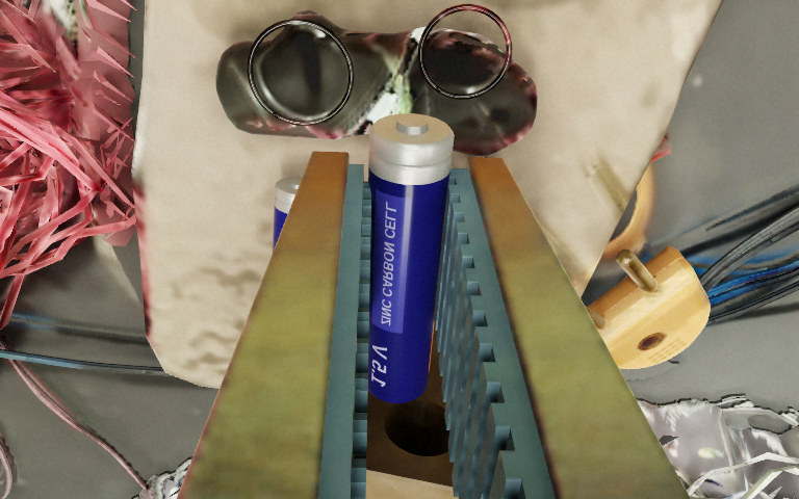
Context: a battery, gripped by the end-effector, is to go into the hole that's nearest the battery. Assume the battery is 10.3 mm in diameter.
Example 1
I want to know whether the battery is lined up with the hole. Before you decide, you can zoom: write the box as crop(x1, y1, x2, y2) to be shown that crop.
crop(150, 109, 540, 499)
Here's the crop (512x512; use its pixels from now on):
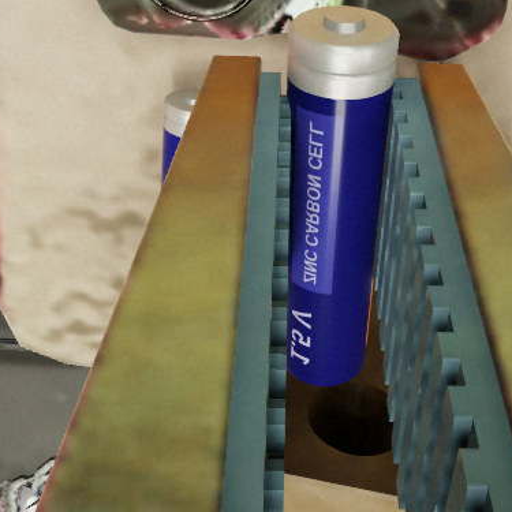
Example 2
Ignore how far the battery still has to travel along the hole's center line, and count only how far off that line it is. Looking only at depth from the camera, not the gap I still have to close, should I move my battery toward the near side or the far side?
Toward the near side.
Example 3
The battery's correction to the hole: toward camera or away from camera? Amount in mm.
Toward camera, 2 mm.
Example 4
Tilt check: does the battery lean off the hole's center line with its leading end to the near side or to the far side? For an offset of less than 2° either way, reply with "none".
far side
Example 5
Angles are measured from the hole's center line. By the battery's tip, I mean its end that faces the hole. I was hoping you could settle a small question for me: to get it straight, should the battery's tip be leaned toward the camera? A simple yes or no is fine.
Yes
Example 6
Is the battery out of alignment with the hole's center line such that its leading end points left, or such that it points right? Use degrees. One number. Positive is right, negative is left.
+4
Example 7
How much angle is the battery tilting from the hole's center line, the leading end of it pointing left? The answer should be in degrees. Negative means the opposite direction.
-4
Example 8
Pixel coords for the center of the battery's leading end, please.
[323, 357]
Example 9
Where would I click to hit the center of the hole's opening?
[356, 416]
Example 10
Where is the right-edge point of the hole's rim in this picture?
[406, 427]
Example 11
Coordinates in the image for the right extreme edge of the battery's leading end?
[364, 363]
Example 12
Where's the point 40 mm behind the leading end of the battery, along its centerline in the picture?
[341, 59]
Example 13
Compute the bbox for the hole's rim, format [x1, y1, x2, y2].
[307, 381, 406, 455]
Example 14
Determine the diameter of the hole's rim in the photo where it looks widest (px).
101 px
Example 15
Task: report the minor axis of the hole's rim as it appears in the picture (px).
72 px
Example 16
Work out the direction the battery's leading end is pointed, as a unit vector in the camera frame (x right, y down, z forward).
[-0.05, 0.83, 0.56]
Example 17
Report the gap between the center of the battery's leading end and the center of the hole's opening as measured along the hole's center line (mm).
7 mm
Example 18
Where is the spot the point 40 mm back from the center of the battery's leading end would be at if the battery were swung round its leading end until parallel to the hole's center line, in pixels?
[379, 46]
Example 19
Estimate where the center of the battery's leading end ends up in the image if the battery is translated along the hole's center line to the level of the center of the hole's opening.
[315, 399]
